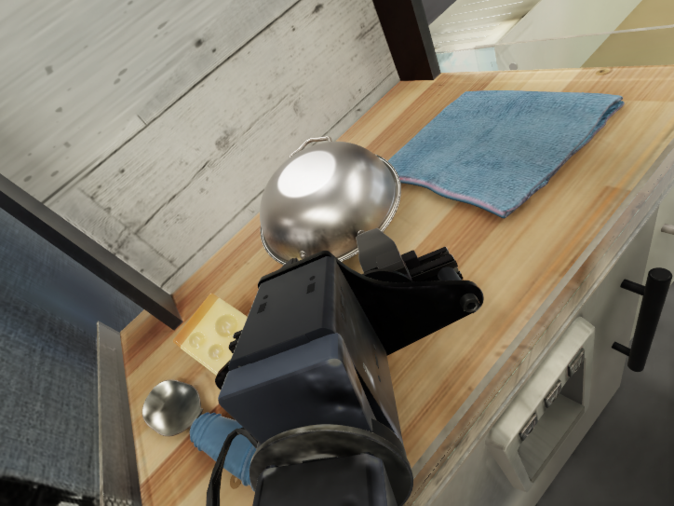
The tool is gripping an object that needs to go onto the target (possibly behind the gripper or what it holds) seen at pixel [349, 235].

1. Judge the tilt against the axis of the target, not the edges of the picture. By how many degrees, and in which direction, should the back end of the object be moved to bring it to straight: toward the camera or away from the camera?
7°, away from the camera

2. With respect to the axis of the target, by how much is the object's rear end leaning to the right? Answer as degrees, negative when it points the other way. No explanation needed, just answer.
+1

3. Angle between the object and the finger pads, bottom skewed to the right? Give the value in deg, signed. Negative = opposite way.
-1

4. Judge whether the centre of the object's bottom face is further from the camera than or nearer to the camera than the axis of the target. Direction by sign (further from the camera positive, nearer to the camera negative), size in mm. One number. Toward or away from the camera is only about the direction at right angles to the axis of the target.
-2.3

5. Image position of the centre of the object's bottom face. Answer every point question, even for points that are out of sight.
(329, 203)

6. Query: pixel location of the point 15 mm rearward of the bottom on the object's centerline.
(319, 187)

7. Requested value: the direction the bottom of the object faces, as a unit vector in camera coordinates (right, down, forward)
[0.42, 0.57, 0.70]

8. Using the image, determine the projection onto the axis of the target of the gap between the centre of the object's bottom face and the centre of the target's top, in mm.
34.1 mm

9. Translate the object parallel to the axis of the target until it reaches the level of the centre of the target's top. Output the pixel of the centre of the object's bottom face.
(351, 236)

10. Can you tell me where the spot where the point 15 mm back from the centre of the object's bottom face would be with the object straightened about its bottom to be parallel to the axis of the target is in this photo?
(318, 186)
